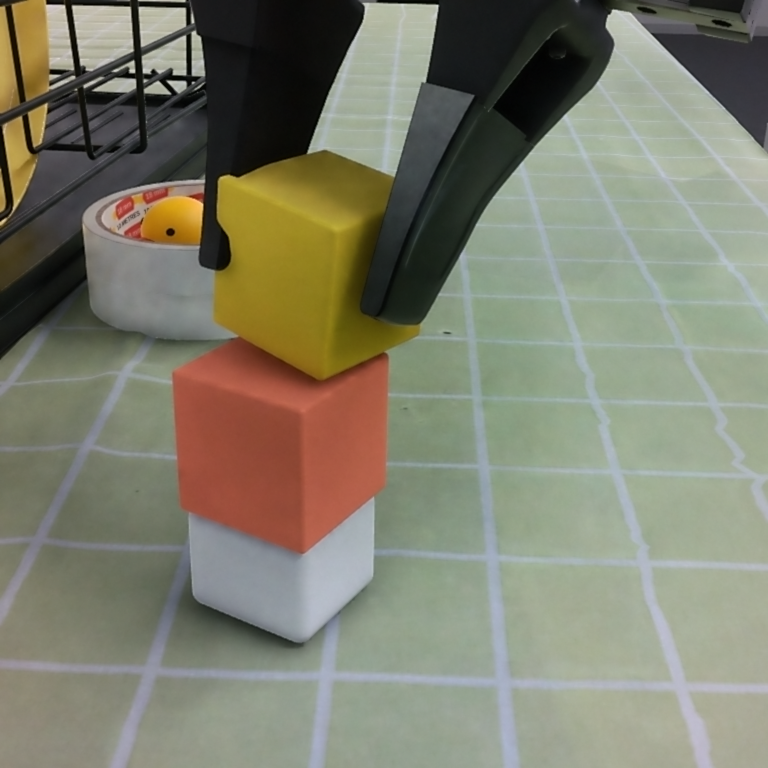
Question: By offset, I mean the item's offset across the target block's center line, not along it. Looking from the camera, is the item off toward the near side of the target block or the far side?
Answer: Far side

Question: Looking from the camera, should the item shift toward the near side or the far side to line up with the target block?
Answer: Near side

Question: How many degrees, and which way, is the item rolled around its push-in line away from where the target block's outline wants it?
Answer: 9.2° clockwise.

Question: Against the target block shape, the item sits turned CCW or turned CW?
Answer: CW

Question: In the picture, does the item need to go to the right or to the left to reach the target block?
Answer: It needs to go to the left.

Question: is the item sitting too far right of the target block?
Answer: yes

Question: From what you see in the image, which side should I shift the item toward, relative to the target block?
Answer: The left

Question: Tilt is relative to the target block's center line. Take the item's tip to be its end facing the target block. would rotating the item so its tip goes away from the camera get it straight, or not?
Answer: no

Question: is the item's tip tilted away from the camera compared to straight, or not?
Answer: yes

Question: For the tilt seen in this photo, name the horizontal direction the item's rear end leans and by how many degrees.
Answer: Right, 4.7°

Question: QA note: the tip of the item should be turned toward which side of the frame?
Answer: Right

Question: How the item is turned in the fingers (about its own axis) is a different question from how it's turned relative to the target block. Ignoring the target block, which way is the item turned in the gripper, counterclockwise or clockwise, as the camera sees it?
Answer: It's turned clockwise in the gripper.

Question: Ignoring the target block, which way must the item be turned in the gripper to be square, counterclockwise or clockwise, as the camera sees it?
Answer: It must be turned counterclockwise in the gripper.
